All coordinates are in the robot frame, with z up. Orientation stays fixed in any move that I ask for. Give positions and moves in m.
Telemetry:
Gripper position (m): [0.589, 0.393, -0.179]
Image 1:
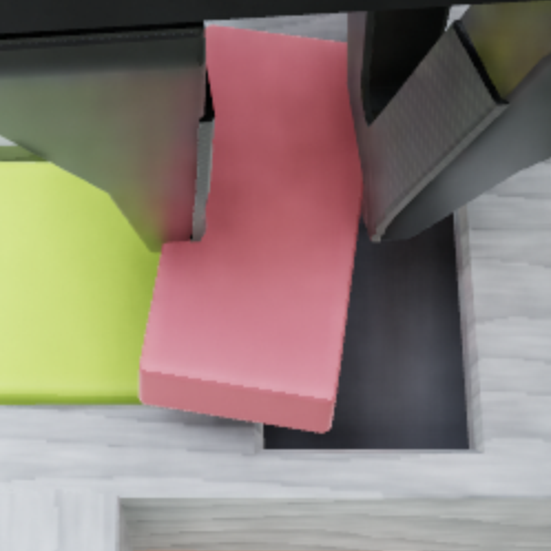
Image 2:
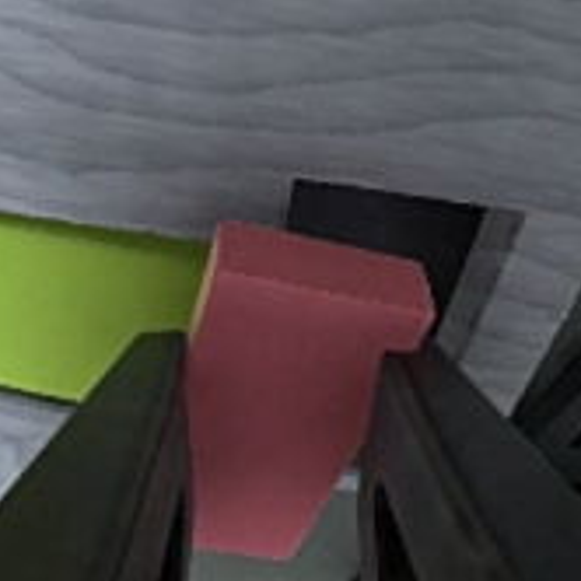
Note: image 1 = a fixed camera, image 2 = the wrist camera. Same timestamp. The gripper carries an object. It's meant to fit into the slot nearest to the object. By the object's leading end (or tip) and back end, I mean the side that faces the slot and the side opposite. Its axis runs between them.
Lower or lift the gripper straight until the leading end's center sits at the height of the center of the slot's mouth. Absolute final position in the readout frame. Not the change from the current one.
[0.589, 0.393, -0.184]
